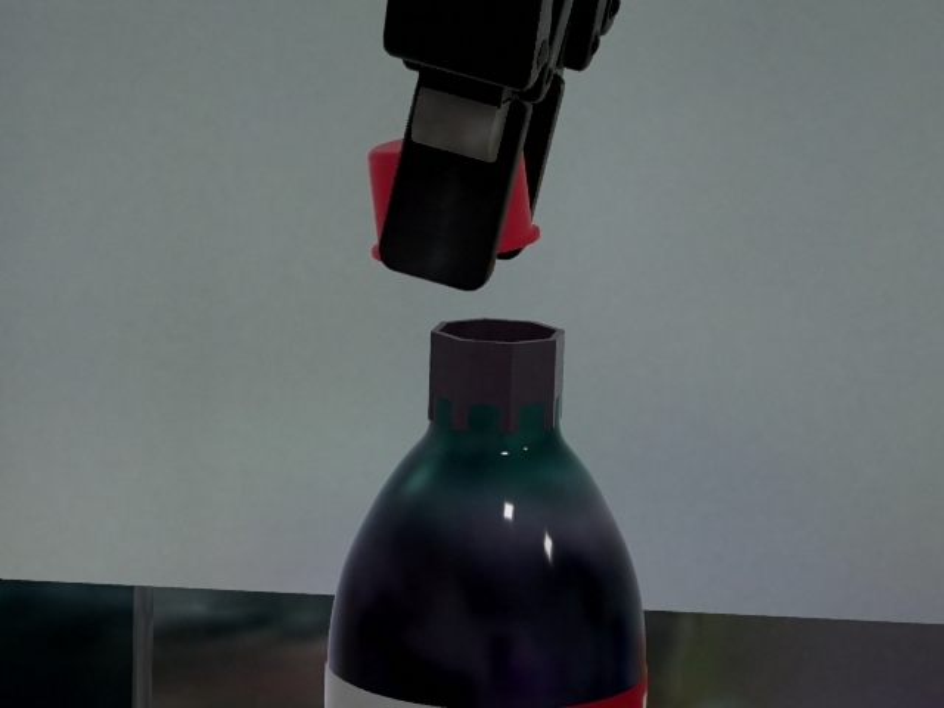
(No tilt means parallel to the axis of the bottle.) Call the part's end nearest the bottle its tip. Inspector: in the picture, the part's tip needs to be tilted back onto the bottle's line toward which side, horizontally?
Left

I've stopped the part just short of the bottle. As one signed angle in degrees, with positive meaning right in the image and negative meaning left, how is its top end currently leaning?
-9.1°

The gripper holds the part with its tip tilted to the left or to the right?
The tip is tilted to the right.

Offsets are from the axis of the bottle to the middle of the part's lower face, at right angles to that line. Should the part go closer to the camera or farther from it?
Closer

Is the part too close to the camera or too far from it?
Too far

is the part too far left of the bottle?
yes

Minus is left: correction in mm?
9 mm

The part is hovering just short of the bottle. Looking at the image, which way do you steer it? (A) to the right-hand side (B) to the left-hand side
A
